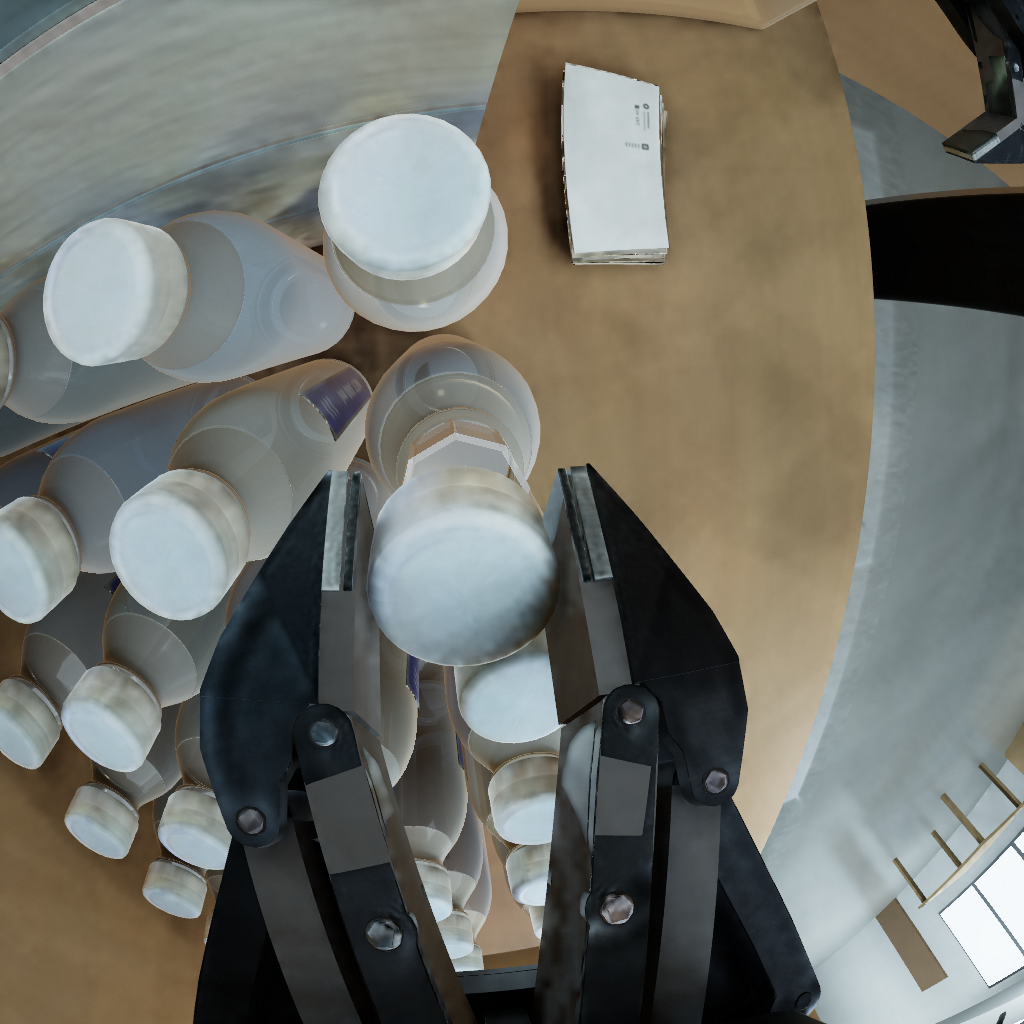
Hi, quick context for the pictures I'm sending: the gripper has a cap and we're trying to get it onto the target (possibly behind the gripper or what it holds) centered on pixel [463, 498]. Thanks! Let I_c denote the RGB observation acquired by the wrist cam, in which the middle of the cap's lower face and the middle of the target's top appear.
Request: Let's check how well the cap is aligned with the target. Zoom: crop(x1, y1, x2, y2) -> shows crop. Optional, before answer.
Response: crop(270, 450, 610, 790)
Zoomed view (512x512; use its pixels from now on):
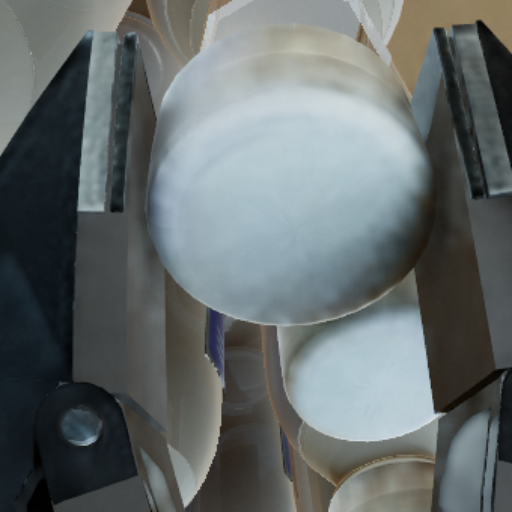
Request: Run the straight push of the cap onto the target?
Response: Not yet. Swing the cap's back end 6.2° towards the camera, pivoting on its leading end. Shift the cap 2.2 mm right and 5.6 mm towards the camera. Then slide it straight on.
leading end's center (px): (285, 140)
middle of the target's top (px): (291, 72)
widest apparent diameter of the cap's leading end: 256 px
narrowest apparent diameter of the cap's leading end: 219 px
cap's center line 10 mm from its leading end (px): (289, 185)
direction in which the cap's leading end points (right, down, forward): [-0.14, -0.47, 0.87]
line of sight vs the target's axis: 20.2°
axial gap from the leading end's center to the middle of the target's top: 8.6 mm
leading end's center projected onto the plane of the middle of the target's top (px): (281, 113)
